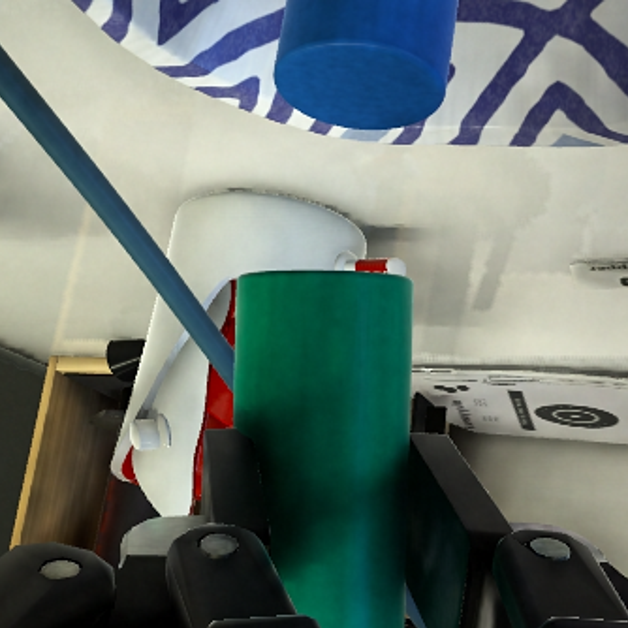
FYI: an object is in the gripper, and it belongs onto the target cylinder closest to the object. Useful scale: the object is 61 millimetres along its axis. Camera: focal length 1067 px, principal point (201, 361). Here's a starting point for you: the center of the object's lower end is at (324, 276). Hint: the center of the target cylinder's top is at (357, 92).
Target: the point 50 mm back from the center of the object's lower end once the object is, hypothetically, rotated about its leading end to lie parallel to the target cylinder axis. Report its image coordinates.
(272, 589)

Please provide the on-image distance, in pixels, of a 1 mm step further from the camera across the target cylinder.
2.9

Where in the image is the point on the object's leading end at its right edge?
(413, 278)

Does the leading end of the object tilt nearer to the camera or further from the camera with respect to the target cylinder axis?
Nearer

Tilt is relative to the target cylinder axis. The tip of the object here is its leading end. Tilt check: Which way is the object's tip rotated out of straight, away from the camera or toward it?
The tip is rotated 14° toward the camera.

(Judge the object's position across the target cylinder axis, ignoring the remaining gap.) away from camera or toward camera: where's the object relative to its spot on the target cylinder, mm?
toward camera, 1.8 mm

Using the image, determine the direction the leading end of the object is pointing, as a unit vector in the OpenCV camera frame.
[0.03, -1.00, -0.01]

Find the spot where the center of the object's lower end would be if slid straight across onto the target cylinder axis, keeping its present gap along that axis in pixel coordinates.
(326, 280)

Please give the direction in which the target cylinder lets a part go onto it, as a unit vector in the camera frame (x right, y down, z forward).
[0.18, -0.96, 0.23]

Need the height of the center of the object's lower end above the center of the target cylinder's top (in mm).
34.0 mm
